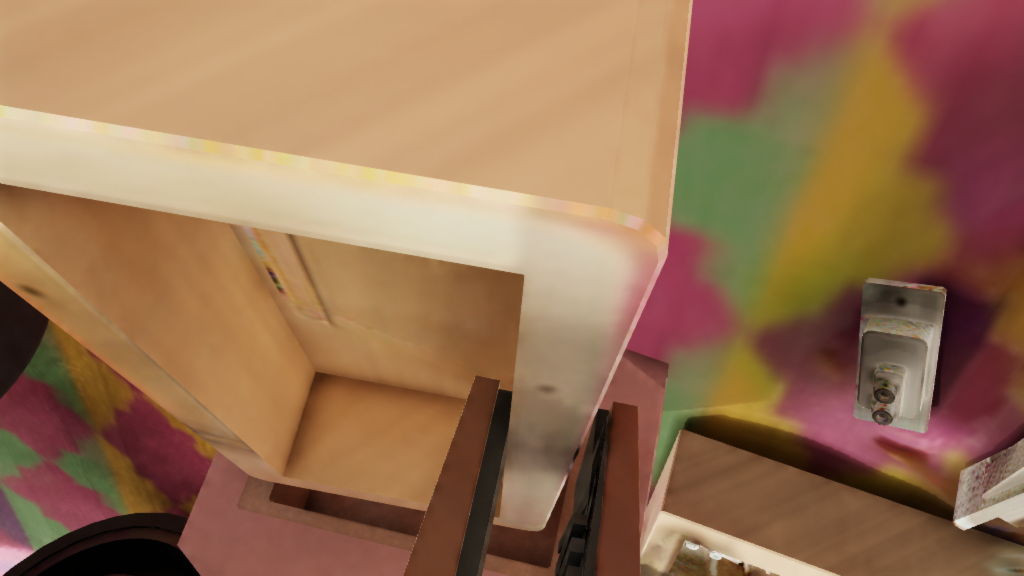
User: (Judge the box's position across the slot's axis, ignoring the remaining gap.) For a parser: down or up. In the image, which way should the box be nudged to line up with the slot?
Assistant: down

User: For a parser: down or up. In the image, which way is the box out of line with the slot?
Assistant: up

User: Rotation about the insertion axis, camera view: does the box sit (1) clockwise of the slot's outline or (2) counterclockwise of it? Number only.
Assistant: 2

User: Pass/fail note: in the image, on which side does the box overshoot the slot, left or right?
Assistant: Left

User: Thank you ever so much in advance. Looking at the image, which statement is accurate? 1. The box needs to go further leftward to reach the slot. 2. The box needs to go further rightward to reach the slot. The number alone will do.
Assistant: 2

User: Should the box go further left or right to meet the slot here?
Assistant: right

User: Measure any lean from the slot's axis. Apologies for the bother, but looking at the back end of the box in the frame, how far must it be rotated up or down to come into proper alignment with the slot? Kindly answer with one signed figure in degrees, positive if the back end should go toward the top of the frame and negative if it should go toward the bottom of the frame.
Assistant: +2°

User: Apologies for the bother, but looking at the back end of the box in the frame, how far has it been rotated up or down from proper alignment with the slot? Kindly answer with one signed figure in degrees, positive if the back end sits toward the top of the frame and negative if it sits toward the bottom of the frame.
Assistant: -2°

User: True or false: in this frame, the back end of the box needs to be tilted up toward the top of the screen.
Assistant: True

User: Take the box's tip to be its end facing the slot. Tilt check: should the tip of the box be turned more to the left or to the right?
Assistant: right

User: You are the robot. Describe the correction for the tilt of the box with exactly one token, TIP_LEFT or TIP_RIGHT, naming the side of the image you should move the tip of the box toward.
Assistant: TIP_RIGHT
